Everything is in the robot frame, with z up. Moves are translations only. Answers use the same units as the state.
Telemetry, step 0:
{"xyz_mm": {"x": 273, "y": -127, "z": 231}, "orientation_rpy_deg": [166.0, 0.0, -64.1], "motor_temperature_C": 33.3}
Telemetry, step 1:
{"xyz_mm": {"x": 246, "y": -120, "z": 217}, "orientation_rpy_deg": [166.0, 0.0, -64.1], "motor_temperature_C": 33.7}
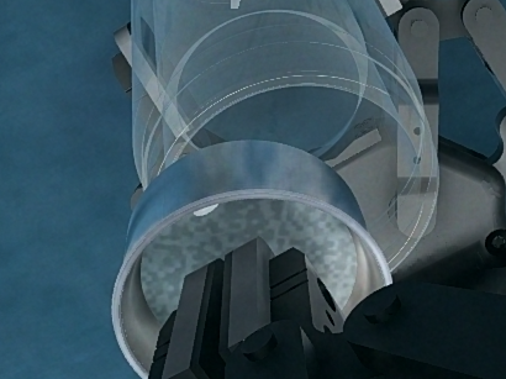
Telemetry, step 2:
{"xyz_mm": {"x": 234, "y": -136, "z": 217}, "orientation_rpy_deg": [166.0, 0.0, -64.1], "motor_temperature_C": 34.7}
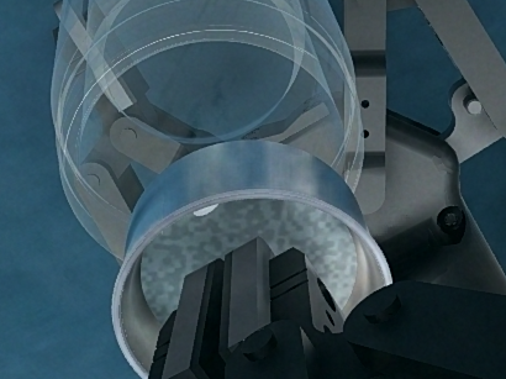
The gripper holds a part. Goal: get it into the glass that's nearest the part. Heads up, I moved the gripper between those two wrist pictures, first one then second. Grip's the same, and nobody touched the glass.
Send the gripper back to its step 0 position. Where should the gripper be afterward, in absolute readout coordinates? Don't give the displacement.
{"x": 273, "y": -127, "z": 231}
